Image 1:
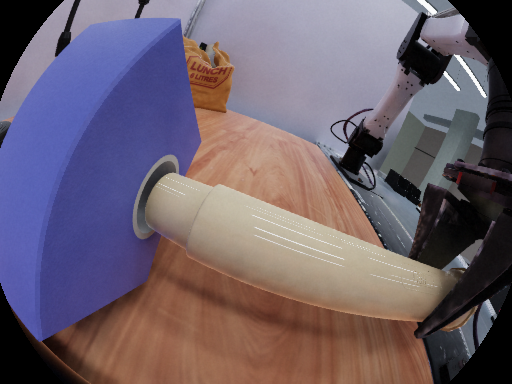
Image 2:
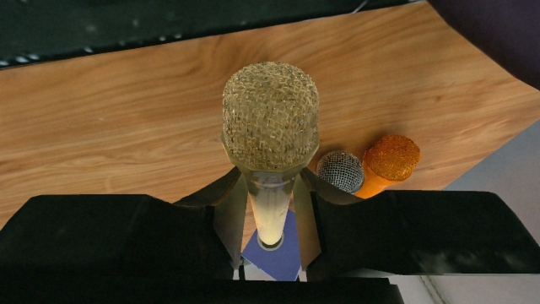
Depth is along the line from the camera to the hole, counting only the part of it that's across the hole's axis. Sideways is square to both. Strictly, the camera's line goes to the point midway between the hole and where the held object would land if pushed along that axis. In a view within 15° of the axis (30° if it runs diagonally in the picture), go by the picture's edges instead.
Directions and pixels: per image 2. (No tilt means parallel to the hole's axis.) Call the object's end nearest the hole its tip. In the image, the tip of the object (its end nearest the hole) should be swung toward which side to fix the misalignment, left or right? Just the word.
right
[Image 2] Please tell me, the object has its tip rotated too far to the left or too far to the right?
Too far to the left.
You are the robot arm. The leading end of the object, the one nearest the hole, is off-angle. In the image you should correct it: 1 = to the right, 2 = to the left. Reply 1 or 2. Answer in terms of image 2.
1
